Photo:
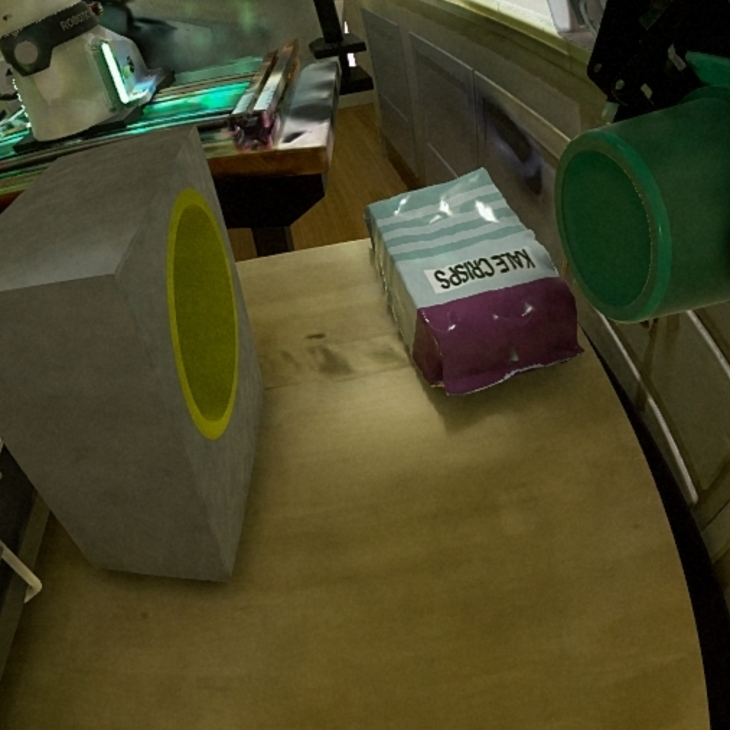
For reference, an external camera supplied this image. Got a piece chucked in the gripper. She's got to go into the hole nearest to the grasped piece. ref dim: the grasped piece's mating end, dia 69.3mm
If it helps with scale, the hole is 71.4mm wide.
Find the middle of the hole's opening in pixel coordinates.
[210, 312]
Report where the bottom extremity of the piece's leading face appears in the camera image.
[617, 323]
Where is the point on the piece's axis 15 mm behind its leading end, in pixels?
[629, 222]
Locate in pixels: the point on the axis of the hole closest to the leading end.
[623, 281]
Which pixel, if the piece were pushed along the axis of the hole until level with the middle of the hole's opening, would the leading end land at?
[214, 262]
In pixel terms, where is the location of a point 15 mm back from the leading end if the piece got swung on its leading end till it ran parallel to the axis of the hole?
[634, 228]
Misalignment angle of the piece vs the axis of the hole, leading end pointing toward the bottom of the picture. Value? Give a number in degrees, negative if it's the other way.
9
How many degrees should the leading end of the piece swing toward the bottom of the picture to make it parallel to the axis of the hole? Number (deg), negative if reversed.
-9
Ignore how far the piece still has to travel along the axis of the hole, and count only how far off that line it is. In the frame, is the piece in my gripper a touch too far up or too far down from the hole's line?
up
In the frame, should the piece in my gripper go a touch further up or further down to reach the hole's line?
down
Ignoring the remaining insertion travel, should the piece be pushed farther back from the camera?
No.
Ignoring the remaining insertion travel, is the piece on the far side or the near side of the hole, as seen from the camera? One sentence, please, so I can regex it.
It is on the far side.
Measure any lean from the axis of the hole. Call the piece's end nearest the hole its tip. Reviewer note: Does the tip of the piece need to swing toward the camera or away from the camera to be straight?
The tip needs to swing 9° away from the camera.
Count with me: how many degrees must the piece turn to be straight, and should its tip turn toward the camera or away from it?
9 degrees, away from the camera.
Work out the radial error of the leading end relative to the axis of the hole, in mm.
21.7 mm
